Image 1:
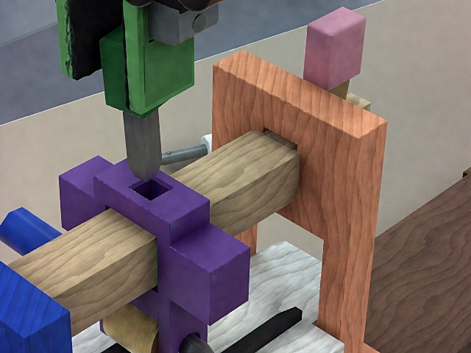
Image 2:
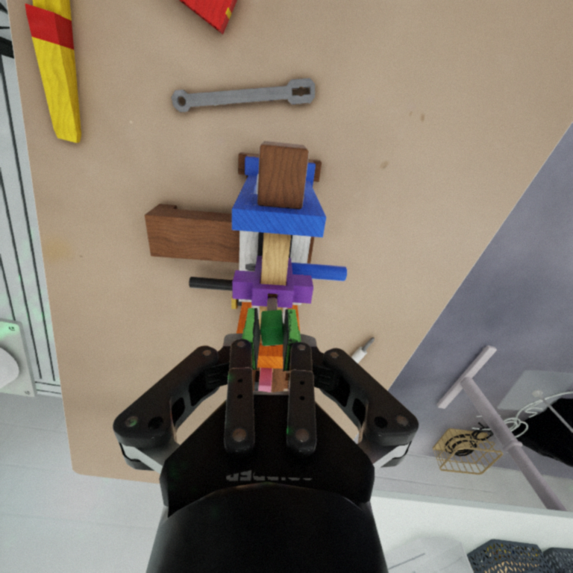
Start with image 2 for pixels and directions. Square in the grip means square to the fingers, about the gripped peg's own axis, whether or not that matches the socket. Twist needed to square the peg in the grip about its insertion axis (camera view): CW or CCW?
CW
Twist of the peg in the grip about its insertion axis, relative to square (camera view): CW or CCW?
CCW
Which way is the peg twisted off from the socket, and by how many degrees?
Counterclockwise, 9°
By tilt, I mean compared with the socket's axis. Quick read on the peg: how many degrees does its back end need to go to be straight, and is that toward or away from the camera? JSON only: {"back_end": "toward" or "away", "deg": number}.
{"back_end": "away", "deg": 3}
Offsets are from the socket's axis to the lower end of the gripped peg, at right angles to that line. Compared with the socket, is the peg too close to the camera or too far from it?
Too close
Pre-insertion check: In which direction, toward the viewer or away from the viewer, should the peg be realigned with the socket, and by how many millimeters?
Away from the viewer, 2 mm
